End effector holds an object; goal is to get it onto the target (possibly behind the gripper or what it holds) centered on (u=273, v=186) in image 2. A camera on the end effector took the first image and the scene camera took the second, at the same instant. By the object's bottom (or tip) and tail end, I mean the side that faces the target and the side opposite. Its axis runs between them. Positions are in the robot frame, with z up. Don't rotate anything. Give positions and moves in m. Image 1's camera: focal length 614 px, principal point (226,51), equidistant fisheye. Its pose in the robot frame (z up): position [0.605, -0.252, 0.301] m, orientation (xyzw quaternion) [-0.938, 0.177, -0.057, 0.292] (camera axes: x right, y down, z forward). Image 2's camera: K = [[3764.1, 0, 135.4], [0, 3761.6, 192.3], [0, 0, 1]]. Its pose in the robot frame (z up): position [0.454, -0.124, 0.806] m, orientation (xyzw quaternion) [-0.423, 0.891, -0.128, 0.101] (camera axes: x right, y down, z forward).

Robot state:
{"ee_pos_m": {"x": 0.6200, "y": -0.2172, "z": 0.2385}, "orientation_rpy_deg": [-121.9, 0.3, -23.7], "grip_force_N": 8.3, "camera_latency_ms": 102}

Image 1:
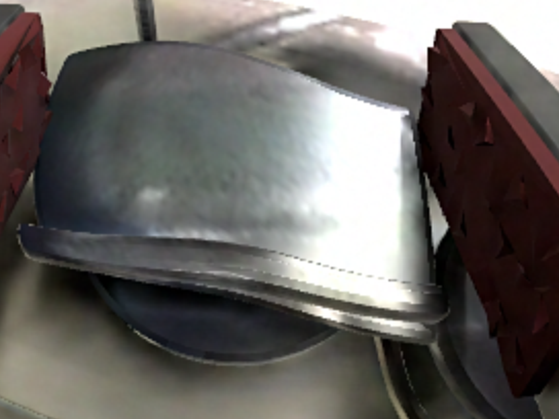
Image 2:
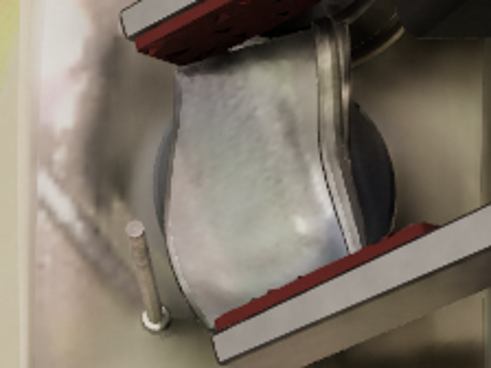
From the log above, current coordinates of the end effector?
{"x": 0.6200, "y": -0.2172, "z": 0.2385}
